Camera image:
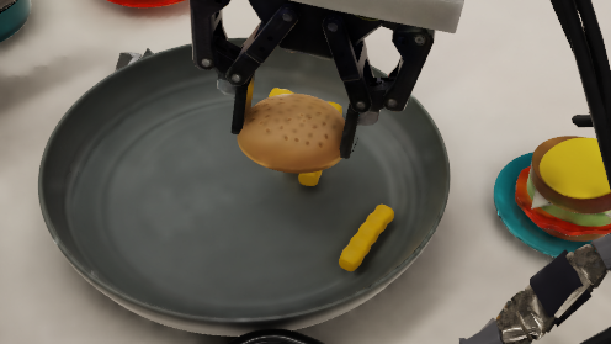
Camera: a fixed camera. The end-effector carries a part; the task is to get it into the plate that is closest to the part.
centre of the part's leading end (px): [292, 140]
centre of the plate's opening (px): [252, 158]
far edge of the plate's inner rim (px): [257, 39]
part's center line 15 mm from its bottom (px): [295, 121]
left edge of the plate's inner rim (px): [45, 158]
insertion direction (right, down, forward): [-0.13, 0.77, 0.62]
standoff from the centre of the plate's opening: 11.3 mm
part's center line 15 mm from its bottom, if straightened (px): [293, 123]
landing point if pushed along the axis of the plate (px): [292, 153]
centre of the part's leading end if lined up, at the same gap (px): [252, 145]

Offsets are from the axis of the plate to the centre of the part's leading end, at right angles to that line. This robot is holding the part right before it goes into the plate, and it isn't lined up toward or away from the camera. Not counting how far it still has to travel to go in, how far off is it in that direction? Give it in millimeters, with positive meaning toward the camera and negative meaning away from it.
-4.3 mm

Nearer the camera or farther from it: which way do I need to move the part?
Nearer the camera.

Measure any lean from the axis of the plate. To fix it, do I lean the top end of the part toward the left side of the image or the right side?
Left side

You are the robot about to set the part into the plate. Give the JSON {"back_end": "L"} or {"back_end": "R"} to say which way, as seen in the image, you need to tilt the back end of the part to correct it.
{"back_end": "L"}

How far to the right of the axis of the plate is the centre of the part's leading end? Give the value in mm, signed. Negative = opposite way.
24.5

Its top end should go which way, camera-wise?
Toward the camera.

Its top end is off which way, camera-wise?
Away from the camera.
